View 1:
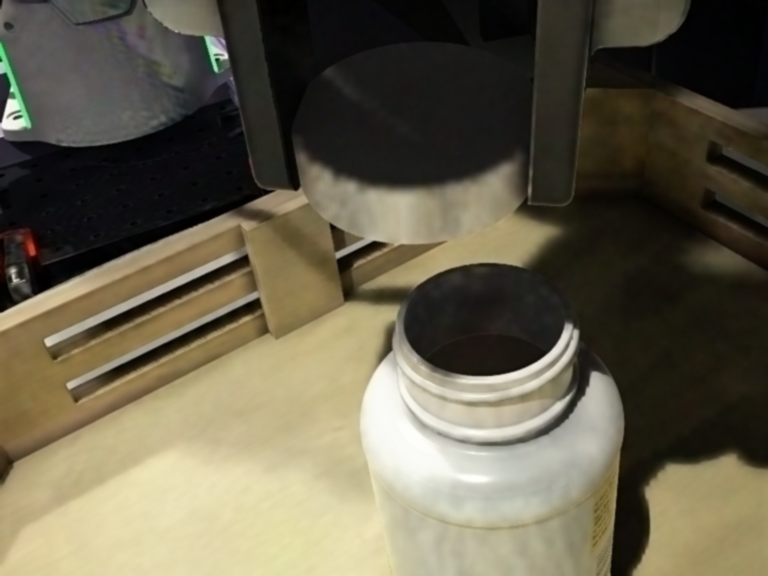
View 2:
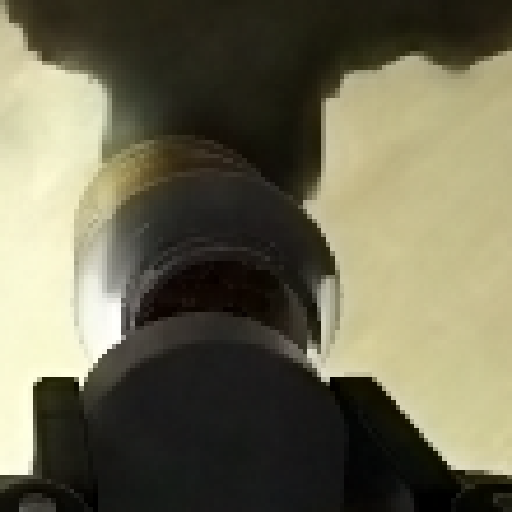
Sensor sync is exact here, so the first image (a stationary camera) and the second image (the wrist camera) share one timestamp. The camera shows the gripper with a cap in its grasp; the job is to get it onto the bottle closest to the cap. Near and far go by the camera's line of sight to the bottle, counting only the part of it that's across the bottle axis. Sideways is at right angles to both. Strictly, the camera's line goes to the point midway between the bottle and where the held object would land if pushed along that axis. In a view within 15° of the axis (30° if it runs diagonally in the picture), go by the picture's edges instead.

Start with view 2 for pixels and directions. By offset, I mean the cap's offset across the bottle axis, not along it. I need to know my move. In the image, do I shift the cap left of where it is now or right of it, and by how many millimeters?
Right of it, 9.5 mm
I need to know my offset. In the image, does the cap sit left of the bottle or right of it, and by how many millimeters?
Left of it, 9.5 mm
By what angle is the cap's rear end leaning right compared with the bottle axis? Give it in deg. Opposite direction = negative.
1.1
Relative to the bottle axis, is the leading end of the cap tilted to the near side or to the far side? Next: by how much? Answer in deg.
6.6° to the near side
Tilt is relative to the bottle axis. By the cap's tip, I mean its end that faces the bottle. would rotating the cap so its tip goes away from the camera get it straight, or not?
yes
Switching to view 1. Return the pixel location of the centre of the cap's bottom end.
[418, 161]
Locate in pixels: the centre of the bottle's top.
[483, 317]
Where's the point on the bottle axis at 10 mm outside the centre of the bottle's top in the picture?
[481, 278]
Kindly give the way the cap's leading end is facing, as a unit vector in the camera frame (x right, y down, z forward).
[0.08, 0.68, 0.72]
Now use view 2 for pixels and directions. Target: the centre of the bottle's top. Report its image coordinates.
[224, 341]
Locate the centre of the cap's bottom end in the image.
[199, 434]
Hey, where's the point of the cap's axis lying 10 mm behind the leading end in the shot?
[211, 467]
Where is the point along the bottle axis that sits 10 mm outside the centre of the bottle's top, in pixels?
[232, 357]
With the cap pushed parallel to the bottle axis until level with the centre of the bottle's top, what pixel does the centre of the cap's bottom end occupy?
[175, 356]
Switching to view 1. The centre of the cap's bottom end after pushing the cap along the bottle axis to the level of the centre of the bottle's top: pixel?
[436, 326]
